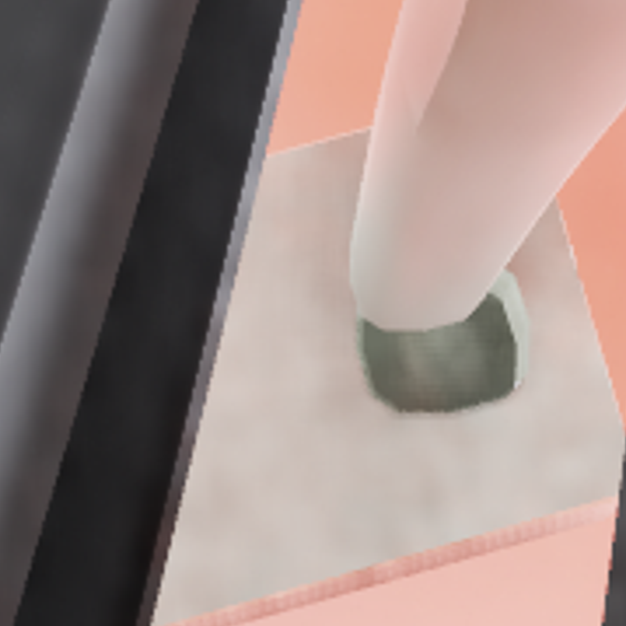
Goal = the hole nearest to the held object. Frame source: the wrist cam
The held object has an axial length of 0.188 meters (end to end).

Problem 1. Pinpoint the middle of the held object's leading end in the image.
(416, 272)

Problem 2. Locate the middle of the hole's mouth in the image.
(442, 334)

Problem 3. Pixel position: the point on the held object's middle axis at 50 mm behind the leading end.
(489, 44)

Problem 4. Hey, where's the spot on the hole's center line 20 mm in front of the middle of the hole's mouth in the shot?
(460, 291)

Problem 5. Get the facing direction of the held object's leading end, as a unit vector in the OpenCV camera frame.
[-0.07, 0.36, 0.93]

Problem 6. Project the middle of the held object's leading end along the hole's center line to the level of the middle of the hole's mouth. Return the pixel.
(413, 283)

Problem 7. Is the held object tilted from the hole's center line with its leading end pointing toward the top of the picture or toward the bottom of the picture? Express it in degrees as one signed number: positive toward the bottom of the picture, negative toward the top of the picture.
4

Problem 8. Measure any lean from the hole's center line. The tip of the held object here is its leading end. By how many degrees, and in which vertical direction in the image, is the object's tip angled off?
4° down

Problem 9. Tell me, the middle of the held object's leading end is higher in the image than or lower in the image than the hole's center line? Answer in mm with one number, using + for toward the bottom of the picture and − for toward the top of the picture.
-3

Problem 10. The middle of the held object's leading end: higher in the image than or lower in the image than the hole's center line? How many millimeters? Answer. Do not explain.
Higher, 3 mm

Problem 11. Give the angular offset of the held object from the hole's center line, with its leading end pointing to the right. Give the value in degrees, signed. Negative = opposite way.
-1
